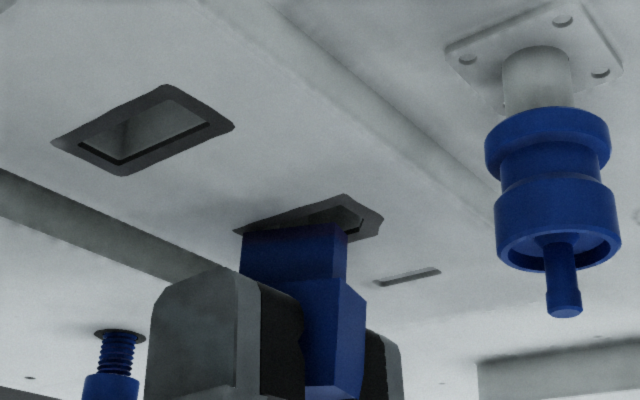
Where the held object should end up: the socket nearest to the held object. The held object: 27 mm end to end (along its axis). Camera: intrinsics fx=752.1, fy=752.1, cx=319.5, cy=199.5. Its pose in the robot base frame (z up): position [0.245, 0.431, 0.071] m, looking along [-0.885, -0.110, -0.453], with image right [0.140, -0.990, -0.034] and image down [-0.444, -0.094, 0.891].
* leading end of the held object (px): (297, 236)
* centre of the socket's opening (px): (314, 229)
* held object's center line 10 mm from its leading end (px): (293, 292)
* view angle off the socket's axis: 65 deg
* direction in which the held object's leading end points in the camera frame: [0.06, -0.90, 0.43]
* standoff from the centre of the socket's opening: 0.6 mm
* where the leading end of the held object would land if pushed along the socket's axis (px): (297, 233)
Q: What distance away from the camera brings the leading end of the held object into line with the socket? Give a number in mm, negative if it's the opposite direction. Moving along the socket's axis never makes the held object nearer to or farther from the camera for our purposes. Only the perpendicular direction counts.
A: -1.9
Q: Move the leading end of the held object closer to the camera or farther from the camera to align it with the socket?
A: closer
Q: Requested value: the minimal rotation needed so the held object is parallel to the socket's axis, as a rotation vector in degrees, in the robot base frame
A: [1, 2, 0]
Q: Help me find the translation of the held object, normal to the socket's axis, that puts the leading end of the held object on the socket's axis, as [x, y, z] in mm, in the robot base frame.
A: [2.2, -2.6, 0.0]
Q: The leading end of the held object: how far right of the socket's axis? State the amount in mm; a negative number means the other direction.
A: -2.8
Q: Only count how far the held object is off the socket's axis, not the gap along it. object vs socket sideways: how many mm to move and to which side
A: 2.8 mm, right
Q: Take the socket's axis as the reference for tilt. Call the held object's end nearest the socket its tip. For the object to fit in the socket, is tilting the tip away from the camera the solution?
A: Yes
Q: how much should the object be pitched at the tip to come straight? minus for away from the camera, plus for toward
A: -2°
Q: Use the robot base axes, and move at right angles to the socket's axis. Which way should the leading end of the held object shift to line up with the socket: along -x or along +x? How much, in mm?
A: 2.2 mm +x
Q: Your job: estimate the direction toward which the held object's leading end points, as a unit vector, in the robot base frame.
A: [0.03, -0.02, -1.00]
